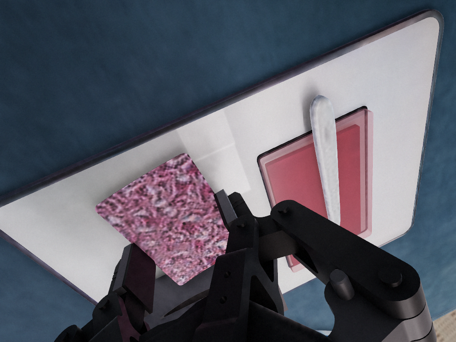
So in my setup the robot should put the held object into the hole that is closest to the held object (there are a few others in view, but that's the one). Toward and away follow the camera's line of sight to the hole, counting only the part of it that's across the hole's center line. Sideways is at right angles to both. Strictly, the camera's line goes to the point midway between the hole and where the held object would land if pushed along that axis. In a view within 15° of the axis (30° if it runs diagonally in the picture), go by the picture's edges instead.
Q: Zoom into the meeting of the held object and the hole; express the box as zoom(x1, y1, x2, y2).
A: zoom(90, 120, 300, 330)
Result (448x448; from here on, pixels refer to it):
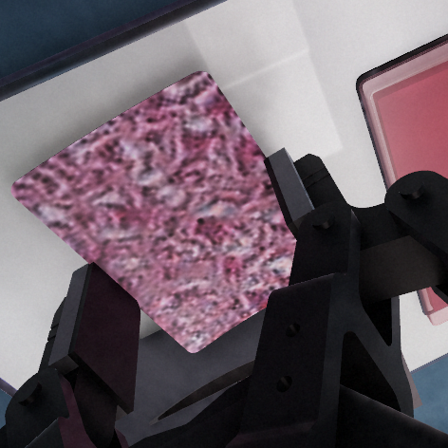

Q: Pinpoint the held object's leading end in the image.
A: [266, 309]

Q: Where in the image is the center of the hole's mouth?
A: [237, 374]

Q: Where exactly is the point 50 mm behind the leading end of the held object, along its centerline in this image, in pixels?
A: [183, 214]

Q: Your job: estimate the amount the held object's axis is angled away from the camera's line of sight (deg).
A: 42.1°

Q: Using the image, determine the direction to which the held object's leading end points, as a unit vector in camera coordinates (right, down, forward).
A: [0.43, 0.71, 0.56]

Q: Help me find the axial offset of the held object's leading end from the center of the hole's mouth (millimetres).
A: 15.6 mm

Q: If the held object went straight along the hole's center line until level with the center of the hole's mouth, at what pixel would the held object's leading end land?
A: [282, 334]

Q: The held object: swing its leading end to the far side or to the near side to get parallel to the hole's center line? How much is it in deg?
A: far side, 4.3°

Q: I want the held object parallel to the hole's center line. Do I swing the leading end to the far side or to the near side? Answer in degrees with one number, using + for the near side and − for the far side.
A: -4.3

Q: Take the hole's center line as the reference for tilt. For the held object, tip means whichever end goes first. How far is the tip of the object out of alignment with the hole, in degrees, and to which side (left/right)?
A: 5.8 degrees, right

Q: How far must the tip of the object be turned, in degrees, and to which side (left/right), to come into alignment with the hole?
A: 5.8 degrees, left

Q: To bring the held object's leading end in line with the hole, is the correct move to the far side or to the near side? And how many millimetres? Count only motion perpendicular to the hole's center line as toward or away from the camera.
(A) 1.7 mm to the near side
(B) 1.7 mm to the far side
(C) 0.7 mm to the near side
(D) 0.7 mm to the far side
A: C

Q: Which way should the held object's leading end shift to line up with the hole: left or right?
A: left
